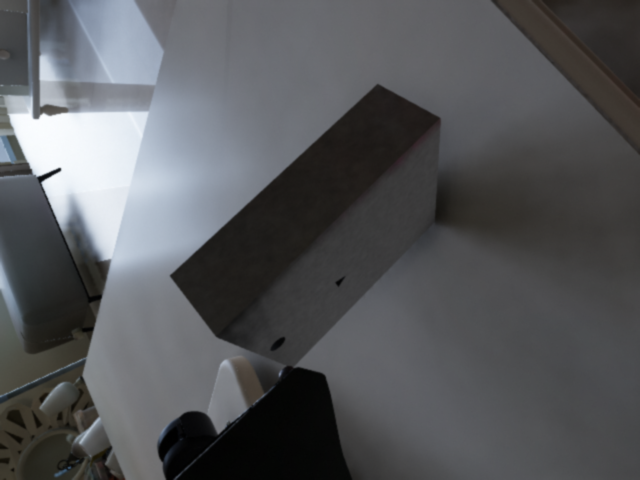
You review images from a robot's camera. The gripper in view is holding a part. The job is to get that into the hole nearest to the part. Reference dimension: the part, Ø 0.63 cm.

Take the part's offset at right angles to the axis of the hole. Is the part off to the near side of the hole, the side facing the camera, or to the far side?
near
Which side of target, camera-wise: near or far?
Near.
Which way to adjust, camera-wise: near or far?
Far.
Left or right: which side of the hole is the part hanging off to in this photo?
left
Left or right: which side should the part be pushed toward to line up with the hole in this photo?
right
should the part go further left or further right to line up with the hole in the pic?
further right
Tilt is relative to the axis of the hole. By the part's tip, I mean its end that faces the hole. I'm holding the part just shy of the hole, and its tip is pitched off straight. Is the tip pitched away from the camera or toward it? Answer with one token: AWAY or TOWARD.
TOWARD
